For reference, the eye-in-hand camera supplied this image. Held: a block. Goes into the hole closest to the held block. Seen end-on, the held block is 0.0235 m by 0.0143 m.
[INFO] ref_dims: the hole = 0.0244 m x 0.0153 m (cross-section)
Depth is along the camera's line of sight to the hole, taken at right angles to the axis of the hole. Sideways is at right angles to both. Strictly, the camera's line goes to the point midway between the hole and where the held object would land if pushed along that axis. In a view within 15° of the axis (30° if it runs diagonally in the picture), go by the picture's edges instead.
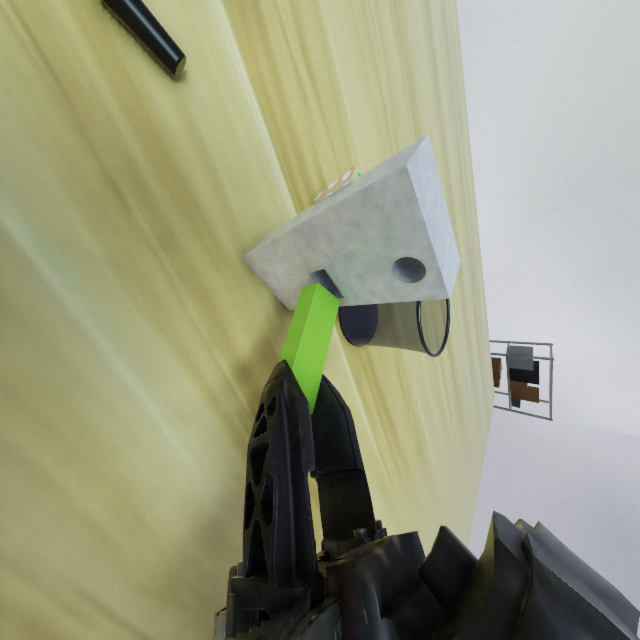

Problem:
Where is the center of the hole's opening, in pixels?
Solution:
(326, 285)

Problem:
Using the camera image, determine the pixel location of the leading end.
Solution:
(321, 293)

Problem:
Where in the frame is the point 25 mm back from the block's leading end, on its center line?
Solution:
(312, 327)

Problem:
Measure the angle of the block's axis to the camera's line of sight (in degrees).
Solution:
63

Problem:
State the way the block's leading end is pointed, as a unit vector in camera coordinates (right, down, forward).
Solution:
[0.24, -0.91, 0.35]

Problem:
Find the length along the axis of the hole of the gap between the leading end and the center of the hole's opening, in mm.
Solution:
4

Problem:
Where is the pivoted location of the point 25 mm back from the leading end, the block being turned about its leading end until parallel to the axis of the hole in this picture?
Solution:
(302, 321)

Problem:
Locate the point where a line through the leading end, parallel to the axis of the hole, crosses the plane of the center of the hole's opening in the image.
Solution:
(324, 289)

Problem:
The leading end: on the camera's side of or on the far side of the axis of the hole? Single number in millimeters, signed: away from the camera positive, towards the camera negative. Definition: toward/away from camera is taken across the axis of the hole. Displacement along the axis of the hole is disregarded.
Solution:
4

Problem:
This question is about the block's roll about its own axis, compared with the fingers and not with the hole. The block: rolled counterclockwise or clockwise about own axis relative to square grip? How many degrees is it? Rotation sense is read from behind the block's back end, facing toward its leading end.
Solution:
1 deg clockwise

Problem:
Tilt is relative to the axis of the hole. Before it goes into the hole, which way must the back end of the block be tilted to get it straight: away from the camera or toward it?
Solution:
The back end must be tilted 5° toward the camera.

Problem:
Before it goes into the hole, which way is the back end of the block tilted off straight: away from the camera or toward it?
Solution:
The back end is tilted 5° away from the camera.
